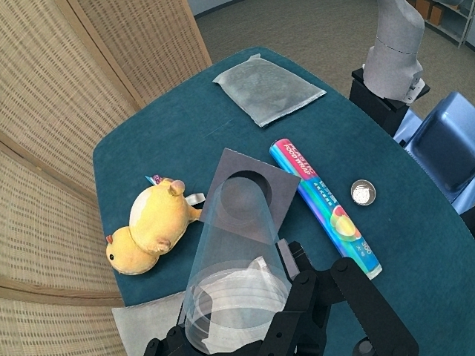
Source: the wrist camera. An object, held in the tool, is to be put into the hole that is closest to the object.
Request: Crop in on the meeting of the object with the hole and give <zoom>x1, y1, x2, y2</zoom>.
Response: <zoom>100, 96, 360, 356</zoom>
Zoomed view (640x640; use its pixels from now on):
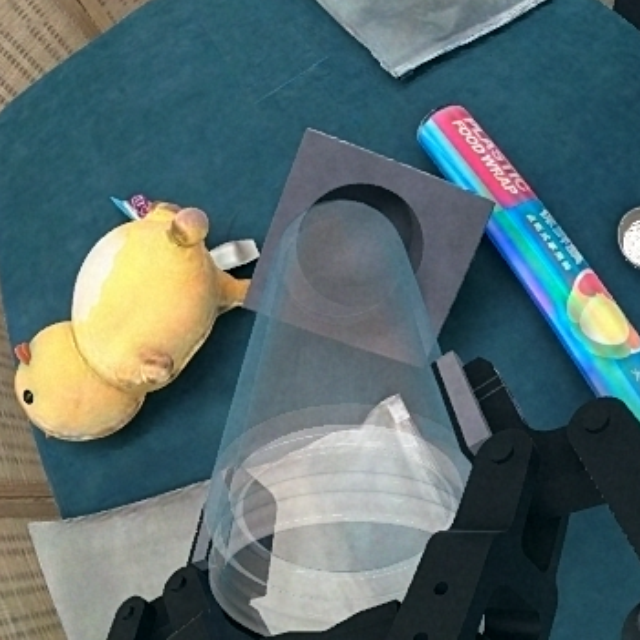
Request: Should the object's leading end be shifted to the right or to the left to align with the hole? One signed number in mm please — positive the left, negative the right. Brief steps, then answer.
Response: Leading end at (340, 260), hole at (360, 246)
Gap along the axis ≈ 15.8 mm
Pushed straight in, it lands at (339, 253)
Its miss has a component of 20.4 px to the left
Scale that way ≈ 1.83 px/mm
Offset = 20.4 / 1.83 = 11.1 mm
Answer: -11.1
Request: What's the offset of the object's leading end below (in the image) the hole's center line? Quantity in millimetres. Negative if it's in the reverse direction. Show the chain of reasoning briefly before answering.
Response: Leading end at (340, 260), hole at (360, 246)
Gap along the axis ≈ 15.8 mm
Pushed straight in, it lands at (339, 253)
Its miss has a component of 6.1 px toward the bottom of the picture
Scale that way ≈ 1.77 px/mm
Offset = 6.1 / 1.77 = 3.4 mm
Answer: 3.4
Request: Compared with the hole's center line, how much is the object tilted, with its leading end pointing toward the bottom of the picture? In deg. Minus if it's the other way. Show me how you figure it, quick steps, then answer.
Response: Leading end at (340, 260)
50 mm back along its center line: (341, 303)
If it were straight, that would be at (342, 289)
The difference has a component of 14.3 px toward the bottom of the picture
At about 2.2 px/mm, that's 14.3 / 2.2 = 6.5 mm
Its tail end leans asin(6.5 / 50) = 7° that way, so its leading end points toward the top of the picture
Answer: -7
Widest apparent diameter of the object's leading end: 127 px
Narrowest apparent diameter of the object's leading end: 117 px
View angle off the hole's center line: 14°
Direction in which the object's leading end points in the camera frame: [-0.01, -0.27, 0.96]
